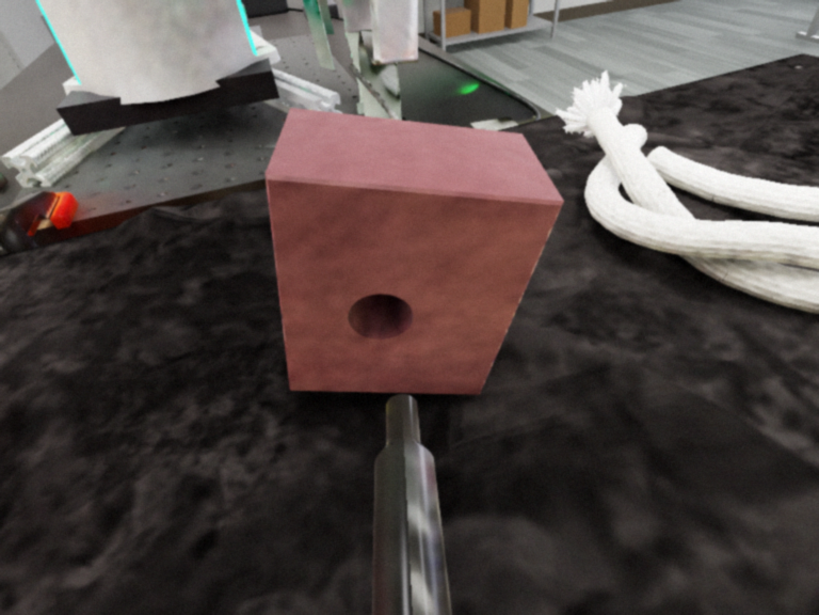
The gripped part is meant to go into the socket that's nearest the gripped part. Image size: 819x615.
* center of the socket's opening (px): [380, 317]
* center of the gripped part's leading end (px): [401, 405]
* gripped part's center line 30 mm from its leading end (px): [409, 571]
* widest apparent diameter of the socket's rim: 65 px
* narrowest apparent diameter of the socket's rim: 45 px
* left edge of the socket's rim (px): [347, 319]
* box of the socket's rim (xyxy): [347, 293, 413, 339]
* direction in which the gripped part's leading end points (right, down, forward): [-0.05, -0.56, 0.83]
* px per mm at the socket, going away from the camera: 2.9
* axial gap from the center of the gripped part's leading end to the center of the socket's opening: 25 mm
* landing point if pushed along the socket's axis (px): [396, 312]
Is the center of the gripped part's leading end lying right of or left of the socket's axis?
right
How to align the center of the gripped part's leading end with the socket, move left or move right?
left
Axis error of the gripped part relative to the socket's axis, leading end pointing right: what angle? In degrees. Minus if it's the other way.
1
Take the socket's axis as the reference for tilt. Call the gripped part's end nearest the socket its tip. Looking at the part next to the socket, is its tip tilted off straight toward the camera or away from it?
Its tip is tilted off away from the camera.
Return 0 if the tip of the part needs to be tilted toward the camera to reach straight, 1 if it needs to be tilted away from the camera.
0
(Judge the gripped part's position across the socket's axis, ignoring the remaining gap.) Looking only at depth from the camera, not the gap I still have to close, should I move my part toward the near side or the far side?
Toward the far side.
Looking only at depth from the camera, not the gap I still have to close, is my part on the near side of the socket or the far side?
It's on the near side.
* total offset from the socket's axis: 4 mm
